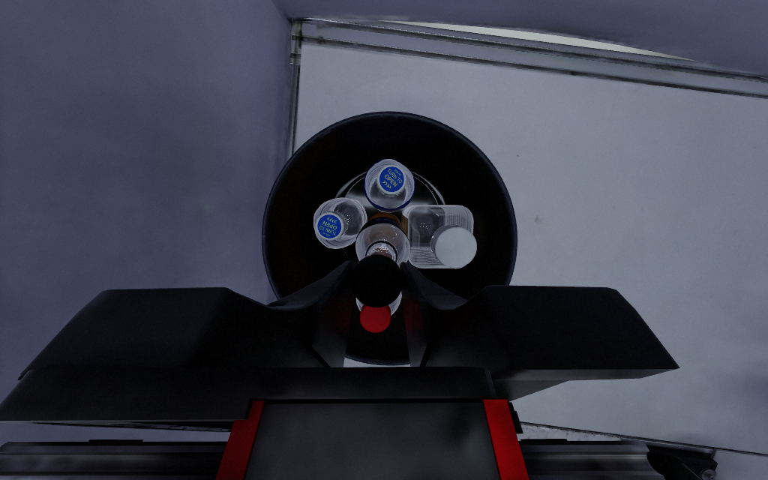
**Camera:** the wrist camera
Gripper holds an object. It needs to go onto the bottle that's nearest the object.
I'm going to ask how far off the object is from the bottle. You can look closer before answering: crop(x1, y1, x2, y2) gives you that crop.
crop(320, 210, 430, 320)
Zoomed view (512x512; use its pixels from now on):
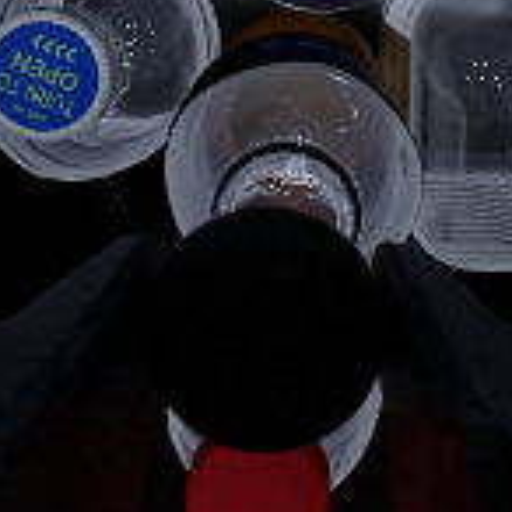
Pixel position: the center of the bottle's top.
(283, 230)
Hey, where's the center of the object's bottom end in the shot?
(267, 320)
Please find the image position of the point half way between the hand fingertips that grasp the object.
(266, 226)
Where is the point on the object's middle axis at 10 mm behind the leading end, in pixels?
(264, 329)
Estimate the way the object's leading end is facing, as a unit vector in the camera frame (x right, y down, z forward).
[0.00, 0.06, 1.00]
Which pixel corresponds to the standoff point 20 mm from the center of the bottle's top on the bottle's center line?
(278, 256)
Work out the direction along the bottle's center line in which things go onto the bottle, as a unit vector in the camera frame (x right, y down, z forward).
[0.03, -0.15, 0.99]
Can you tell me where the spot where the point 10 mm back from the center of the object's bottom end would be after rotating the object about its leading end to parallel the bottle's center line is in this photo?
(262, 346)
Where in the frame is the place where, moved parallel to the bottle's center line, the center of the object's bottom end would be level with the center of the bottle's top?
(287, 208)
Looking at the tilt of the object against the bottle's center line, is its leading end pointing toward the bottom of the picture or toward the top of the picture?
down
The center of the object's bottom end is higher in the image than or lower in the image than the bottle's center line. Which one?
higher
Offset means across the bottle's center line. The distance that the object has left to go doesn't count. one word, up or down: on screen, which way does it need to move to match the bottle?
down
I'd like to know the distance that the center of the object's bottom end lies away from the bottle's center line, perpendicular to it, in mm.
4.4
